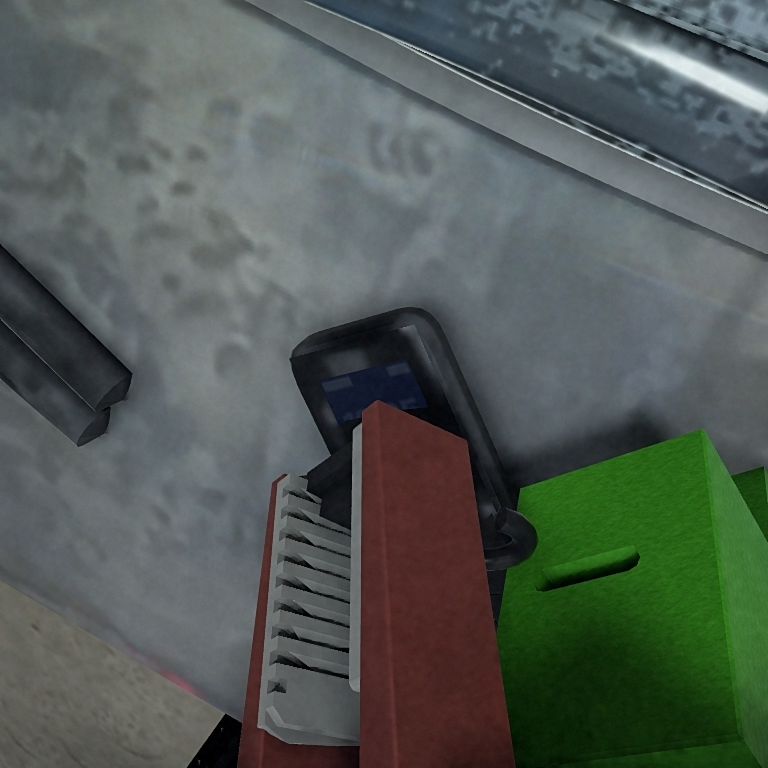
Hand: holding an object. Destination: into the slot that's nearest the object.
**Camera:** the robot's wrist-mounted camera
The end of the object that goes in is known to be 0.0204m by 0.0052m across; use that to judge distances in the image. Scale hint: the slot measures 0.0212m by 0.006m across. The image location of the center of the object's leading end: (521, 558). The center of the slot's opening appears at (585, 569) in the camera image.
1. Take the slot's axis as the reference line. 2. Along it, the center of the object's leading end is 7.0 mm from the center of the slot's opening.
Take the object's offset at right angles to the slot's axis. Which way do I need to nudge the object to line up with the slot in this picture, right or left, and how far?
Right, 8.5 mm
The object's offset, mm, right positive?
-8.5 mm
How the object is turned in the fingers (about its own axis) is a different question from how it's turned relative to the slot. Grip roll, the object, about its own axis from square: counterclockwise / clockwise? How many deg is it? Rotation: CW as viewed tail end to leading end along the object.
Clockwise, 2.2°
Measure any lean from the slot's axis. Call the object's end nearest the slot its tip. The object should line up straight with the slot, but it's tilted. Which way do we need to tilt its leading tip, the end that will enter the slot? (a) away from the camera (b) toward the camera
b
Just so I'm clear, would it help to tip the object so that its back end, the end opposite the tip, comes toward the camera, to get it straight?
No
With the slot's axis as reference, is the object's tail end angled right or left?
Left
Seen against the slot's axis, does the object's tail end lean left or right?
Left
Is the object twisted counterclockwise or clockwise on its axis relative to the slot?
Clockwise
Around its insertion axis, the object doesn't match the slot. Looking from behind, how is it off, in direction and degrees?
Clockwise by 3.8°
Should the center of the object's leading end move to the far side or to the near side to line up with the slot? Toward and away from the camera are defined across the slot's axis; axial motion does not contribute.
Near side
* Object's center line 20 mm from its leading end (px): (441, 519)
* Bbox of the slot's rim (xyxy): [535, 545, 640, 591]
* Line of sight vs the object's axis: 50.4°
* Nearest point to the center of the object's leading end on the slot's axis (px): (567, 543)
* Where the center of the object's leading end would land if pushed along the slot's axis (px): (539, 583)
